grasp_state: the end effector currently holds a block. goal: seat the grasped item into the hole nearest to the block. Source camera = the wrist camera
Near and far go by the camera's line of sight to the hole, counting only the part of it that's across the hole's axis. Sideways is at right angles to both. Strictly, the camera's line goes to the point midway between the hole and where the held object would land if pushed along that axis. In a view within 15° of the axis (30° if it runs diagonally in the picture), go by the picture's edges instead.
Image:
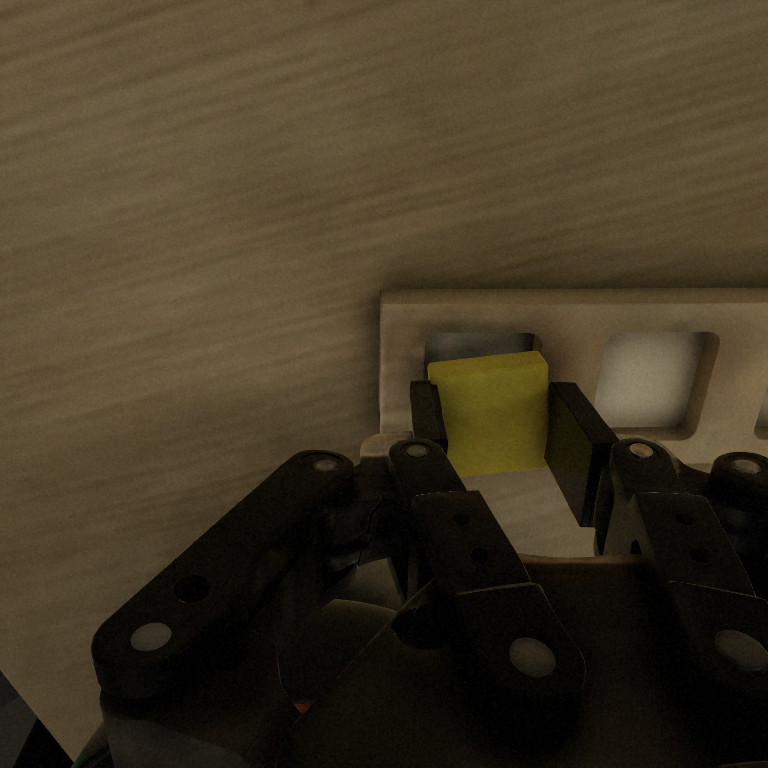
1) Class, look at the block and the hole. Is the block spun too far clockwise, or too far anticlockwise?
anticlockwise
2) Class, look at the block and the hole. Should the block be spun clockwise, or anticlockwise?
clockwise
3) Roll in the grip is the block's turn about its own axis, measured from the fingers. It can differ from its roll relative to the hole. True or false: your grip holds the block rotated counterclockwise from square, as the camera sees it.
True
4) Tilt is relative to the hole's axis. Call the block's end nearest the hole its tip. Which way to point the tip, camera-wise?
Toward the camera.
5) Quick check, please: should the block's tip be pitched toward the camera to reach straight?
Yes
